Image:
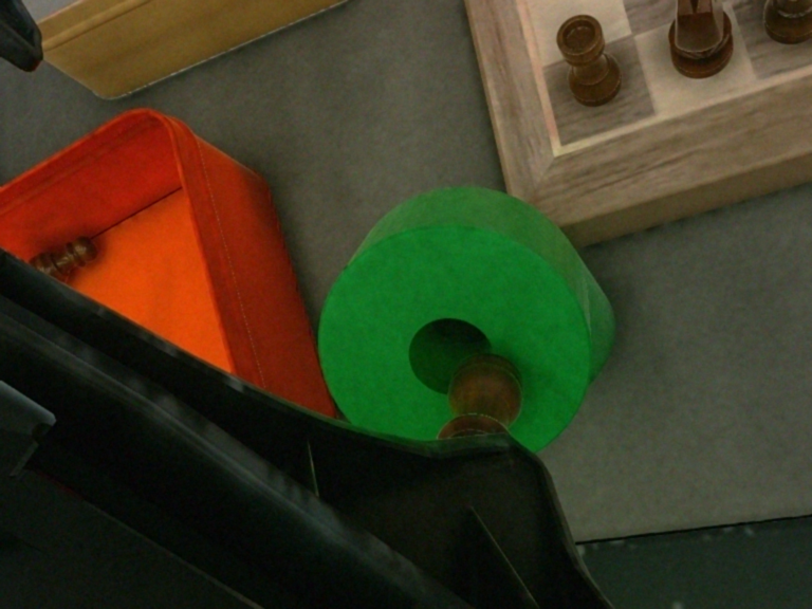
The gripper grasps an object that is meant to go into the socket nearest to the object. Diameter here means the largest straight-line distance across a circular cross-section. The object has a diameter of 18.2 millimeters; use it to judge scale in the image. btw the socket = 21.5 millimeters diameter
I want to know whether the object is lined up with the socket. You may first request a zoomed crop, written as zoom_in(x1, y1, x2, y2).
zoom_in(380, 270, 620, 510)
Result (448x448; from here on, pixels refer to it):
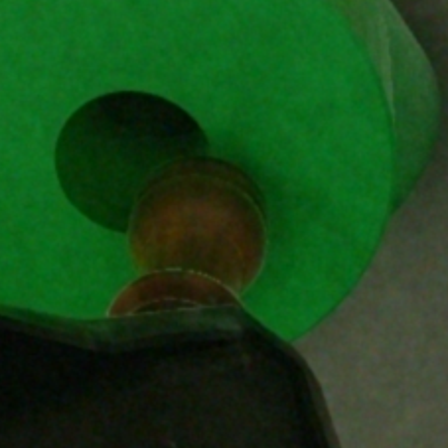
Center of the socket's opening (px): (133, 164)
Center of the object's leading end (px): (201, 214)
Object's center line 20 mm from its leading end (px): (186, 292)
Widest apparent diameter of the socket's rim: 161 px
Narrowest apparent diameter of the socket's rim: 142 px
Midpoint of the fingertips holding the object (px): (134, 356)
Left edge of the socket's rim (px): (55, 146)
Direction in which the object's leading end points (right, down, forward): [0.18, -0.39, 0.90]
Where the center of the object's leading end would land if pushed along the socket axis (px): (202, 208)
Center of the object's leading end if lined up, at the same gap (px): (131, 170)
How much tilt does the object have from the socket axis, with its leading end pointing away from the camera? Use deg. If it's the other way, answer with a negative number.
0
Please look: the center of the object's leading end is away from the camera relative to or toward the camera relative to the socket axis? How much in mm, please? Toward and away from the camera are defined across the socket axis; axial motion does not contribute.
Away, 4 mm
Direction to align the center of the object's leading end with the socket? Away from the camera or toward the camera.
Toward
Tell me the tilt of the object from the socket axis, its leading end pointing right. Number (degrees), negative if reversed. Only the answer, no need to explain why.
0
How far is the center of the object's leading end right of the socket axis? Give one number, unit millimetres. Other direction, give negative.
+10
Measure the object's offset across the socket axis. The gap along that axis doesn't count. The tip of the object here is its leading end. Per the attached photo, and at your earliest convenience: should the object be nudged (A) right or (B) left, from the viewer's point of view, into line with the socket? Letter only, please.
B
